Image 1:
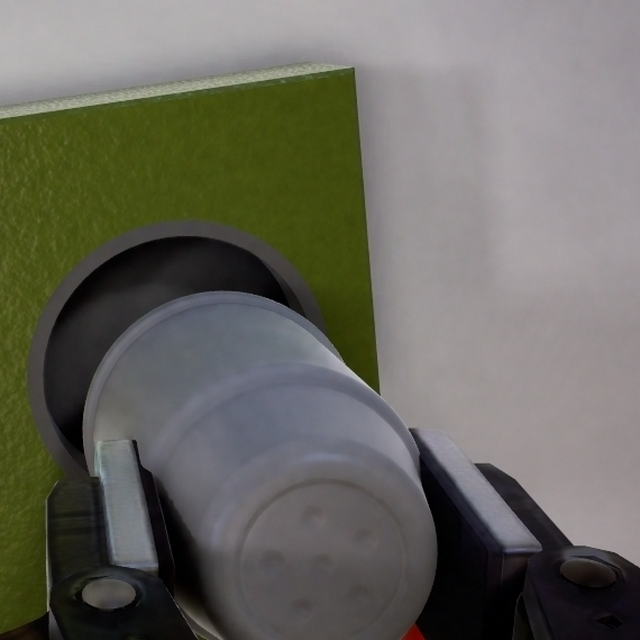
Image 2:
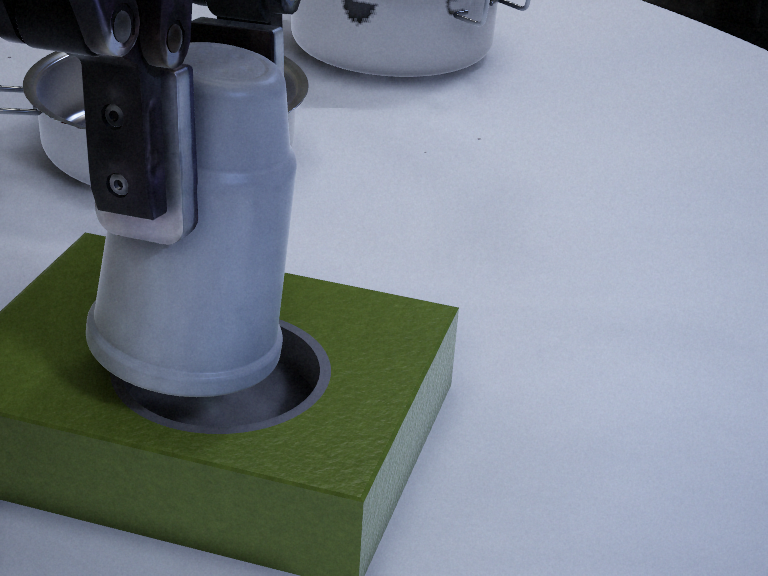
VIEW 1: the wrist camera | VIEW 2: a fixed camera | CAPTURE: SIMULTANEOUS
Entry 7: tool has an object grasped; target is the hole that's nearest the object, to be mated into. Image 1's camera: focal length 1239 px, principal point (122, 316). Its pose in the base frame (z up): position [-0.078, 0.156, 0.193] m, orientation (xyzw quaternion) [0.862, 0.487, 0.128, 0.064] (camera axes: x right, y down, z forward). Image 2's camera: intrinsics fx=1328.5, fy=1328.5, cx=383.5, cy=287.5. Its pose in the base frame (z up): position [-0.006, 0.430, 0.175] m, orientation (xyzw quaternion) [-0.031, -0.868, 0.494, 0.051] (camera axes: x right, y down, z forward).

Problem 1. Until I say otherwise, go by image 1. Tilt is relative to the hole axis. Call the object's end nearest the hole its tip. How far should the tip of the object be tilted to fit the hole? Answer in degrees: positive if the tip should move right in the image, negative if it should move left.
-4°

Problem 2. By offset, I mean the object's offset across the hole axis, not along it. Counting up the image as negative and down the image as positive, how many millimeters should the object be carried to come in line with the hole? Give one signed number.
-7.3 mm

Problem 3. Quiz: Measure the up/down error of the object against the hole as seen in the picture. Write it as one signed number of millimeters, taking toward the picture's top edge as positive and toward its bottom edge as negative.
-7.3 mm

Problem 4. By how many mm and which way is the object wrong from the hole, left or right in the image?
5.0 mm right

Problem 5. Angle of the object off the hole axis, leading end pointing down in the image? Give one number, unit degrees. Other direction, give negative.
6

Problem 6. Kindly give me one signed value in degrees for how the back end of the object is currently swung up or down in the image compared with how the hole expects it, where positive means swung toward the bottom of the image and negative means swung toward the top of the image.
-6°
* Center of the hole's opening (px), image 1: (181, 372)
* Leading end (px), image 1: (218, 426)
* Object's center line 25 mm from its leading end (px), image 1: (246, 463)
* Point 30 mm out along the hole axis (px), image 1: (222, 429)
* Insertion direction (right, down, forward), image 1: [-0.16, -0.23, 0.96]
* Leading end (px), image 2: (183, 343)
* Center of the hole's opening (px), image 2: (221, 367)
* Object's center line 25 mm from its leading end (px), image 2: (196, 251)
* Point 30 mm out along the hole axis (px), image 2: (221, 259)
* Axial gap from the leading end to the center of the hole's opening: 7.5 mm
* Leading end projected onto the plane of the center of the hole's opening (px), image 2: (184, 369)
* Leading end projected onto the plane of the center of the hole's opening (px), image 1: (208, 412)
